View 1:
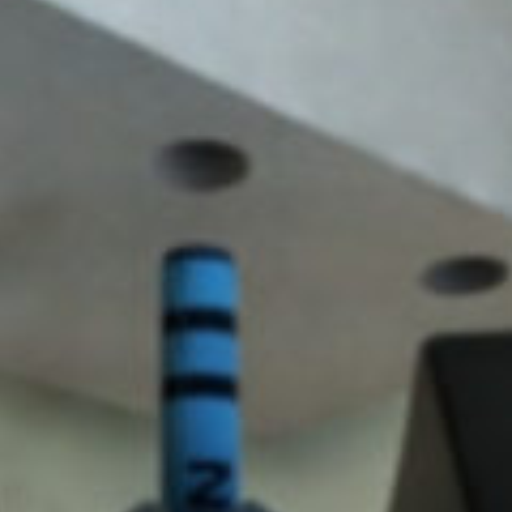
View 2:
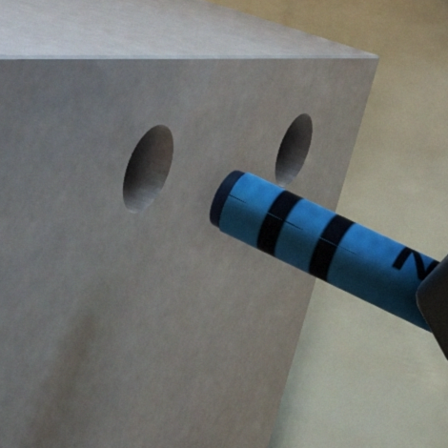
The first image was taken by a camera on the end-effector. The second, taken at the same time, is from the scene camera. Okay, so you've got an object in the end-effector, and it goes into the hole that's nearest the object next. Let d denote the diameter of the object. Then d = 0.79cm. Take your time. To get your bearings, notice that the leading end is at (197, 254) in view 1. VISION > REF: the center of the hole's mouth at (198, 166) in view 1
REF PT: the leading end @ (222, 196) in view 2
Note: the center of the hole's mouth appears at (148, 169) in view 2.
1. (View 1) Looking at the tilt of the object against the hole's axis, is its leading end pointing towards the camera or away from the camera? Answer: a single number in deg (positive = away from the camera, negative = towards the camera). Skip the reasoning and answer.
-8.0

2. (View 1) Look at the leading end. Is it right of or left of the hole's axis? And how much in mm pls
0 mm
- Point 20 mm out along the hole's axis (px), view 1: (199, 334)
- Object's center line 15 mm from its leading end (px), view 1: (199, 391)
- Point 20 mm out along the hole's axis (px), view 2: (289, 221)
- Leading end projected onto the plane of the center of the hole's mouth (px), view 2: (147, 168)
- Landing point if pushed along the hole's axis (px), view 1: (197, 165)

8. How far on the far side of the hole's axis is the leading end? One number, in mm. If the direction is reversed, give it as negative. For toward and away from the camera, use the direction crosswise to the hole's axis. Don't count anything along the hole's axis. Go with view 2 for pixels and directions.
0
